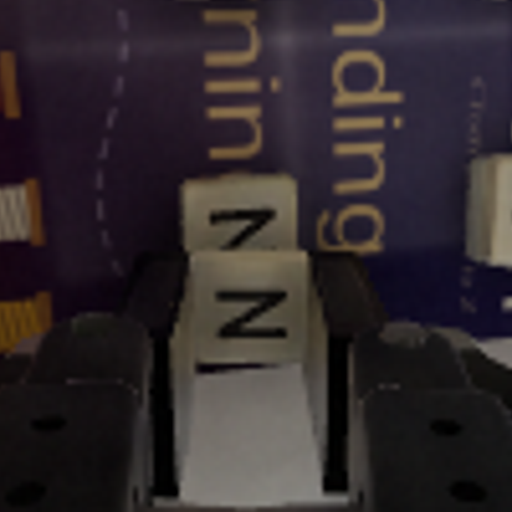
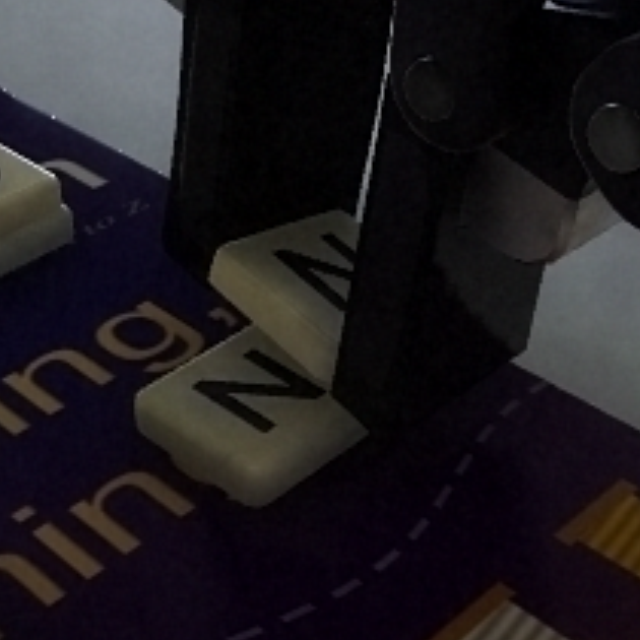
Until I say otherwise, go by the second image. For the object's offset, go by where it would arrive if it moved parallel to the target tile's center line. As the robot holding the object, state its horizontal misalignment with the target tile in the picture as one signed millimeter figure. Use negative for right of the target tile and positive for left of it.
-7.3 mm
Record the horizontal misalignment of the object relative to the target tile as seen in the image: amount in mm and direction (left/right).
7.3 mm right
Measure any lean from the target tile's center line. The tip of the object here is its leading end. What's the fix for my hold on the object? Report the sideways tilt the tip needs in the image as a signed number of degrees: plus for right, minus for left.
16°
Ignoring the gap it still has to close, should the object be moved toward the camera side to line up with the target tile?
Yes
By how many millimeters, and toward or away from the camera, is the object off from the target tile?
6.4 mm away from the camera.
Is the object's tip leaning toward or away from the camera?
It's leaning away from the camera.
